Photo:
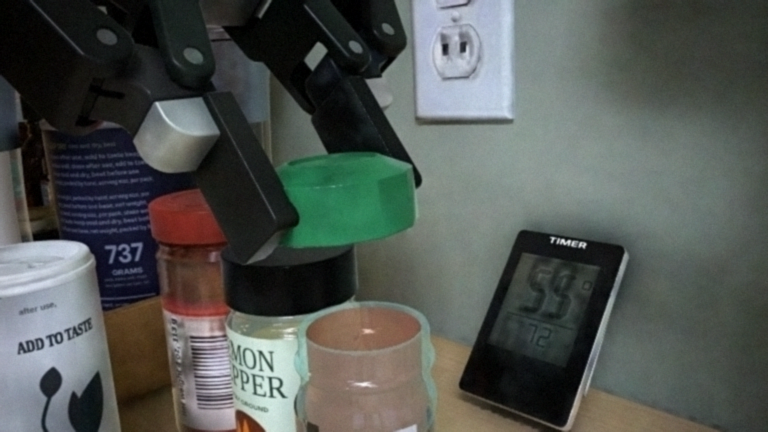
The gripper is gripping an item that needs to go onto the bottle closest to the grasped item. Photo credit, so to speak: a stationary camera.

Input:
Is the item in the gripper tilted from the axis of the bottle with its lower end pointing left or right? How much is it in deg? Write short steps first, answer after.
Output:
Lower end at [339, 226]
10 mm back along its center line: [335, 188]
If it were straight, that would be at [337, 188]
The difference has a component of 2.1 px left
At about 3.92 px/mm, that's 2.1 / 3.92 = 0.5 mm
Its back end leans asin(0.5 / 10) = 3° that way, so its lower end points right
Answer: Right, 3 deg

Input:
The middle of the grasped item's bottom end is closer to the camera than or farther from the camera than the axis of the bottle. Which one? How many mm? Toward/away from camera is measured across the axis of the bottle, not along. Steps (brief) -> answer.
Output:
Lower end at [339, 226], bottle at [363, 325]
Gap along the axis ≈ 26.4 mm
Pushed straight on, it lands at [344, 321]
Its miss has a component of 5.1 px farther from the camera
Scale that way ≈ 1.49 px/mm
Offset = 5.1 / 1.49 = 3.4 mm
Answer: Farther, 3.4 mm

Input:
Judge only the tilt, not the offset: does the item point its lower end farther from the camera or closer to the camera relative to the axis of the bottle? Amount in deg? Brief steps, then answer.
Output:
Lower end at [339, 226]
10 mm back along its center line: [335, 188]
If it were straight, that would be at [337, 188]
The difference has a component of 0.2 px farther from the camera
At about 0.74 px/mm, that's 0.2 / 0.74 = 0.3 mm
Its back end leans asin(0.3 / 10) = 2° that way, so its lower end points closer to the camera
Answer: Closer, 2 deg

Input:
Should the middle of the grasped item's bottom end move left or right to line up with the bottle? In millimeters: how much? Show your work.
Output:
Lower end at [339, 226], bottle at [363, 325]
Gap along the axis ≈ 26.4 mm
Pushed straight on, it lands at [344, 321]
Its miss has a component of 18.4 px left
Scale that way ≈ 3.75 px/mm
Offset = 18.4 / 3.75 = 4.9 mm
Answer: Right, 4.9 mm
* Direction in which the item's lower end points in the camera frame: [0.09, 0.97, 0.21]
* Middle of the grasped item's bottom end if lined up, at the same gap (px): [358, 228]
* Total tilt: 3 deg
